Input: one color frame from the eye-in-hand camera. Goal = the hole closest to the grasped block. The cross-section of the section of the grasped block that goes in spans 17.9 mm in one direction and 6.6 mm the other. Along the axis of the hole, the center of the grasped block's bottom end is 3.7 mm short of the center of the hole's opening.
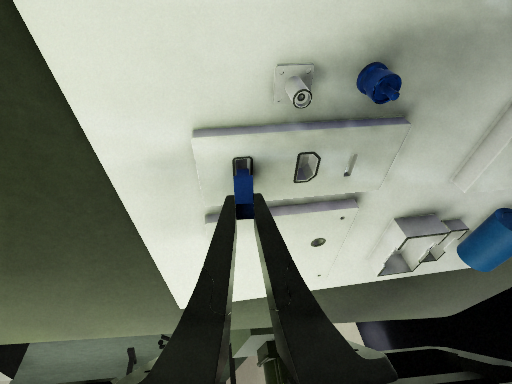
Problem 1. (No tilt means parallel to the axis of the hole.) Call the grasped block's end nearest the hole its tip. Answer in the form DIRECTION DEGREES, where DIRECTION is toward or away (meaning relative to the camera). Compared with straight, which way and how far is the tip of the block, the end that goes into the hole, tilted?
away 10.5

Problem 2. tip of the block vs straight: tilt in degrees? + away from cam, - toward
+10.5°
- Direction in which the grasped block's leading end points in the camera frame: [-0.07, -0.56, 0.82]
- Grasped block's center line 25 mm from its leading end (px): (244, 210)

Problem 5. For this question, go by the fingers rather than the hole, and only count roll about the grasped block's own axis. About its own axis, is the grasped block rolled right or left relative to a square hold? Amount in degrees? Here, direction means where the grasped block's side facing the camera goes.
Right, 0.9°
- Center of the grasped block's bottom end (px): (243, 182)
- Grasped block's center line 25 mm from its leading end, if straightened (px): (248, 216)

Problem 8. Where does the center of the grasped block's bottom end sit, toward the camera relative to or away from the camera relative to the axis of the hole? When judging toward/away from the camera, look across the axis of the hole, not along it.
Away

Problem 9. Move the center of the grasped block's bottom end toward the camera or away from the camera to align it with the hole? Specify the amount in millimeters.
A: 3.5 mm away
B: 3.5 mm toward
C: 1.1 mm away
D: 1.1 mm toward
B
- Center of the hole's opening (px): (243, 173)
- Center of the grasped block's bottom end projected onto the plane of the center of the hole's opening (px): (242, 178)
